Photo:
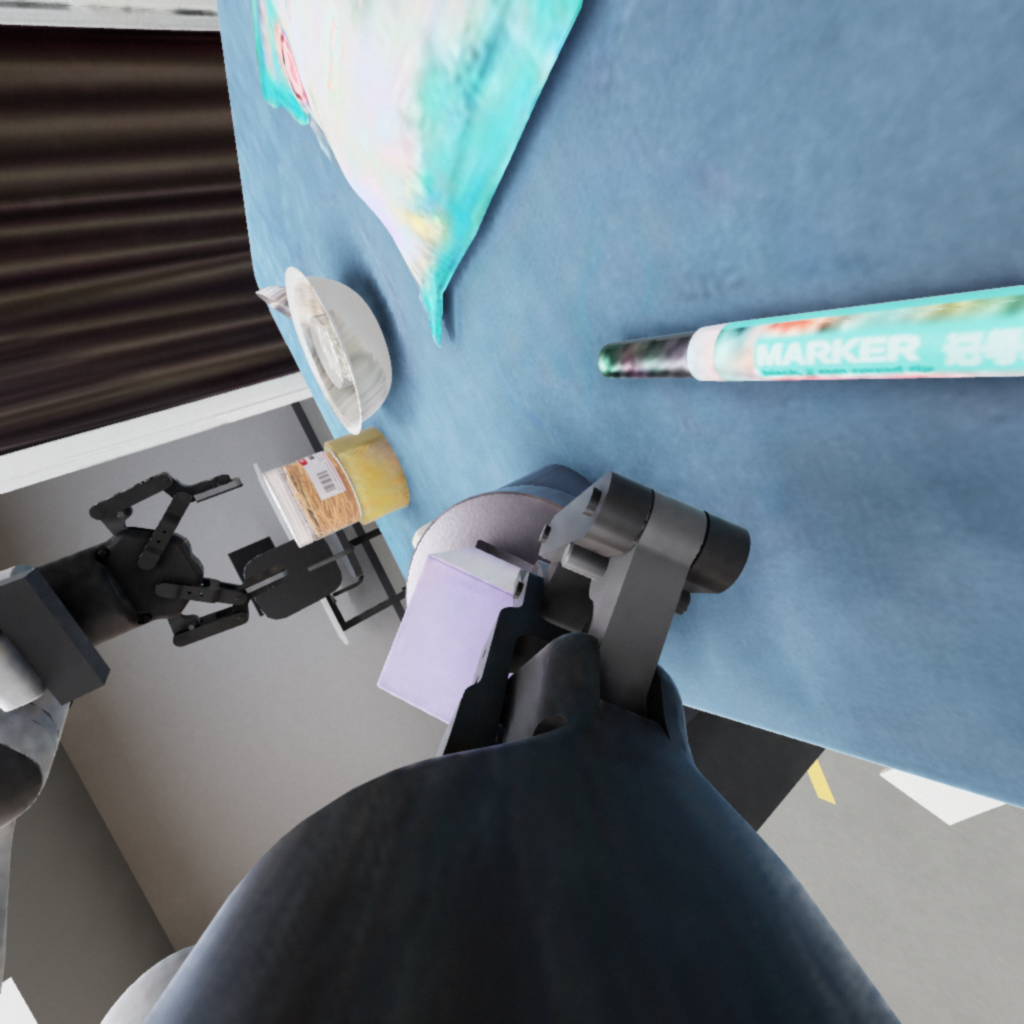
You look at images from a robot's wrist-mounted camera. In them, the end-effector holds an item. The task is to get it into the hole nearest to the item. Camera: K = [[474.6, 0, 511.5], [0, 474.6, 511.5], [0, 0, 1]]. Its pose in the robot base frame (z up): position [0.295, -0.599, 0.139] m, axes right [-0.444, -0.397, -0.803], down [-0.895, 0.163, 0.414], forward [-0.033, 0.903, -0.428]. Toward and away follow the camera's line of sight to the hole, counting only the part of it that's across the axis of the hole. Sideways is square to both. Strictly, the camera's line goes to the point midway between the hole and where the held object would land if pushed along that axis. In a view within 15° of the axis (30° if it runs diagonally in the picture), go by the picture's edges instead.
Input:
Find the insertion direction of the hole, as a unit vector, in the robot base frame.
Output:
[-0.07, 0.66, -0.75]
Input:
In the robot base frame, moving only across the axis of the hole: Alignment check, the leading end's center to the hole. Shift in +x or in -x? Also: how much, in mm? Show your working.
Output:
Move down in the image ≈ -0.2 mm, along [-0.94, -0.28, -0.17]
Move away from the camera ≈ -0.6 mm, along [-0.32, 0.70, 0.64]
x: -0.2 × -0.94 + -0.6 × -0.32 = 0.4 mm
Answer: 0.4 mm +x
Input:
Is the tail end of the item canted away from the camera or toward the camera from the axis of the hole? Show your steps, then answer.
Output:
Leading end at (500, 622)
50 mm back along its center line: (463, 652)
If it were straight, that would be at (444, 673)
The difference has a component of 26.3 px toward the camera
At about 2.39 px/mm, that's 26.3 / 2.39 = 11.0 mm
Its tail end leans asin(11.0 / 50) = 13° that way, so its leading end points away from the camera
Answer: toward
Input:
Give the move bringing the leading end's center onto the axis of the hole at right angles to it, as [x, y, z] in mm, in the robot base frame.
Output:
[0.4, -0.4, -0.4]
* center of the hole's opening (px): (509, 613)
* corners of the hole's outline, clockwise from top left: (478, 538), (581, 588), (540, 688), (445, 635)
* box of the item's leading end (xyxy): [430, 545, 576, 700]
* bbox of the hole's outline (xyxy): [445, 538, 581, 688]
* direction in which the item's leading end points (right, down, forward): [0.23, 0.02, 0.97]
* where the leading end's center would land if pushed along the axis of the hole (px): (508, 614)
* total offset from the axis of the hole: 0.7 mm
